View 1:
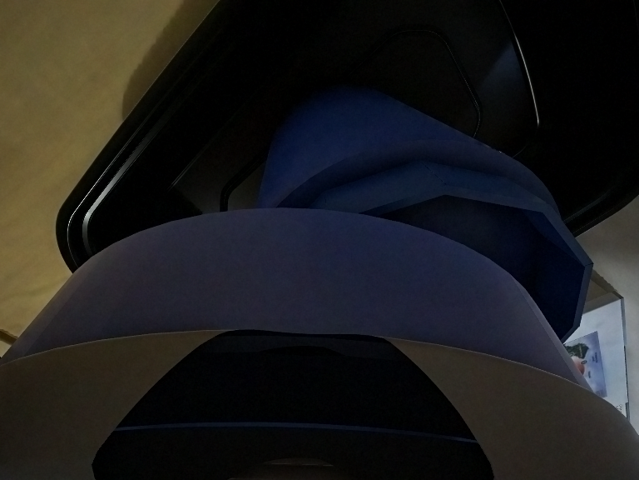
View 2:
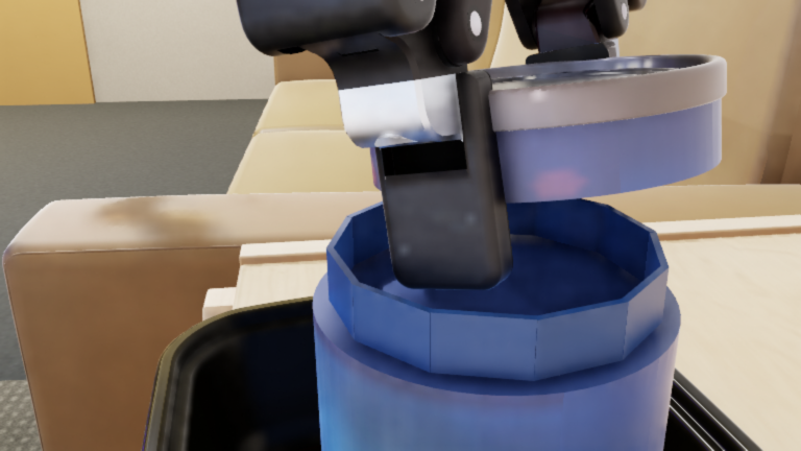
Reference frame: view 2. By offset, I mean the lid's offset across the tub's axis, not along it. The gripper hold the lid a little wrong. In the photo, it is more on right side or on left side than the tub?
Right side

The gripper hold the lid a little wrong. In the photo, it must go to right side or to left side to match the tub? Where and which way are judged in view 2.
Left side

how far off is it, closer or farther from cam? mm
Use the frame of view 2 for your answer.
farther, 22 mm

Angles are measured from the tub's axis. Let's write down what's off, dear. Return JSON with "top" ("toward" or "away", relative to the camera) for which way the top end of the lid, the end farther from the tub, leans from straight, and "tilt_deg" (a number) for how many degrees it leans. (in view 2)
{"top": "away", "tilt_deg": 7.4}

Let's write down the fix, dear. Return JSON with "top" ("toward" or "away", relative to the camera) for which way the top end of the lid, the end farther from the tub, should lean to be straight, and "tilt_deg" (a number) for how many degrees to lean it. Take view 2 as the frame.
{"top": "toward", "tilt_deg": 7.4}

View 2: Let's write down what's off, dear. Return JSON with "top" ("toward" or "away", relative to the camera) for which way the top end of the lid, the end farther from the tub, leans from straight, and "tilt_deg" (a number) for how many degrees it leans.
{"top": "away", "tilt_deg": 7.4}

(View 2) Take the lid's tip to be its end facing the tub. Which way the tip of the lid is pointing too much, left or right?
It points too much to the right.
